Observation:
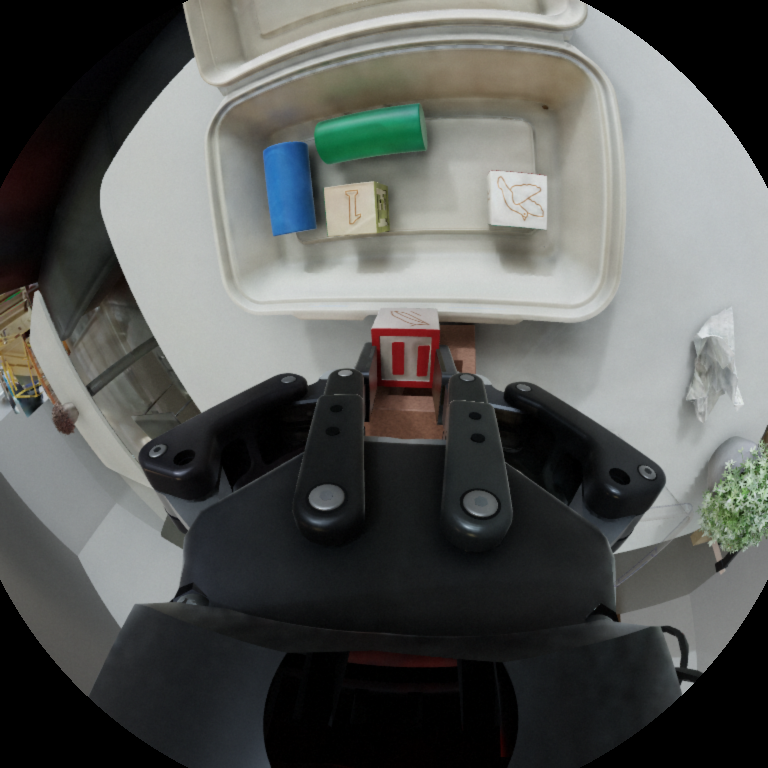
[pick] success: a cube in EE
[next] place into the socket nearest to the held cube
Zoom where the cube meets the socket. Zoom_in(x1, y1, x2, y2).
zoom_in(300, 240, 510, 450)
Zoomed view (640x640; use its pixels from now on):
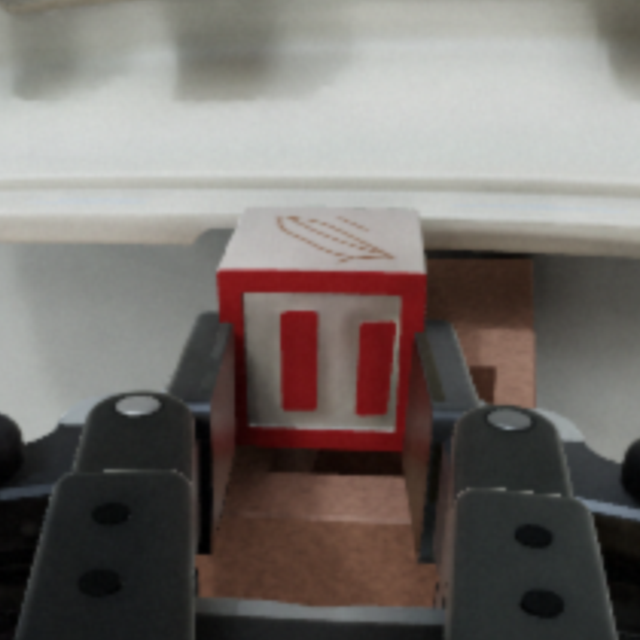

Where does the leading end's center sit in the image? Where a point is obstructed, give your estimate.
(327, 401)

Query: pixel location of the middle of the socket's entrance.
(391, 415)

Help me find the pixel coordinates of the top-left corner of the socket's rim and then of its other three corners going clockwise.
(312, 364), (496, 366), (488, 480), (268, 472)

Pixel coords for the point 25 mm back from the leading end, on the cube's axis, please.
(326, 264)

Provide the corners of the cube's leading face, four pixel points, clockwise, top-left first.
(251, 359), (412, 364), (416, 452), (226, 445)

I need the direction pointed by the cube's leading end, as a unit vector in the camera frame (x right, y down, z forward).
[0.04, 0.85, 0.53]

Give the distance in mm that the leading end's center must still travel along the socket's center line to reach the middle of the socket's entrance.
3.7 mm

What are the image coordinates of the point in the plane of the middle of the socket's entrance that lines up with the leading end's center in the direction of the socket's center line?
(329, 420)

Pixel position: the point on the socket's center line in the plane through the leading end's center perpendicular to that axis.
(389, 397)

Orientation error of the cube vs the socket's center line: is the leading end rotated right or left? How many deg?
left, 5.8°

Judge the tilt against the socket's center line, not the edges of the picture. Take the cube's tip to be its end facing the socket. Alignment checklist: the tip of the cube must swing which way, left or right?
right

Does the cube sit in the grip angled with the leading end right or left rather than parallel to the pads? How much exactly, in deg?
right, 2.1°

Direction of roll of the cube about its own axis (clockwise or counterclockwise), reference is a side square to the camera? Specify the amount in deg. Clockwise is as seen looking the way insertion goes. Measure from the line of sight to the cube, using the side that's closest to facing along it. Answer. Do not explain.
clockwise, 3.2°

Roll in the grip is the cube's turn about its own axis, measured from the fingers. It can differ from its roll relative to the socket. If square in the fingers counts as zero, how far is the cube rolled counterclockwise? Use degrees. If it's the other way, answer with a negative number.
-2.8

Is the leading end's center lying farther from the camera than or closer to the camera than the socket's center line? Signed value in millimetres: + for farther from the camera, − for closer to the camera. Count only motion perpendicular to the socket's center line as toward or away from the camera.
0.5

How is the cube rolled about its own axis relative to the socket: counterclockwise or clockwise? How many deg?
counterclockwise, 7.6°
